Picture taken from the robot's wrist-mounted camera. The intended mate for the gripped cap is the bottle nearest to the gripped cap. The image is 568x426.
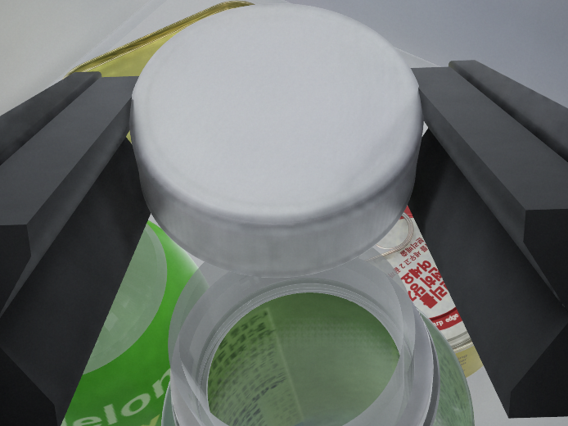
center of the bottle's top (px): [289, 326]
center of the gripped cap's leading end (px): [277, 157]
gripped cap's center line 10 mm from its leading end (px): [276, 112]
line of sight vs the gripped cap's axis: 38°
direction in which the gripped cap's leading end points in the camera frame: [0.01, 0.58, 0.81]
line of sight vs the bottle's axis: 27°

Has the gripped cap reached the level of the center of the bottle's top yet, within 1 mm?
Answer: no
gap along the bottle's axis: 9.4 mm
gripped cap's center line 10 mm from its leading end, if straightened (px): [267, 111]
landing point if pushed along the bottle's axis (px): [285, 194]

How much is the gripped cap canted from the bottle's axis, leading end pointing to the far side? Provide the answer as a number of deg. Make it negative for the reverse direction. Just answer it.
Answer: +3

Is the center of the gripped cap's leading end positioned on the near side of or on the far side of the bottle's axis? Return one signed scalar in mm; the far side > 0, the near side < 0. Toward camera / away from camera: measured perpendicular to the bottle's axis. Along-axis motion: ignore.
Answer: +22.5

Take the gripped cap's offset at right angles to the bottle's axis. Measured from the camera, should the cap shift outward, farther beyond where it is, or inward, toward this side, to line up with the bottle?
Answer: Inward

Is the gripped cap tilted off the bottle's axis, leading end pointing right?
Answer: no

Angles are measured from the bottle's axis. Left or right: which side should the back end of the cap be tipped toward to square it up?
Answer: Left
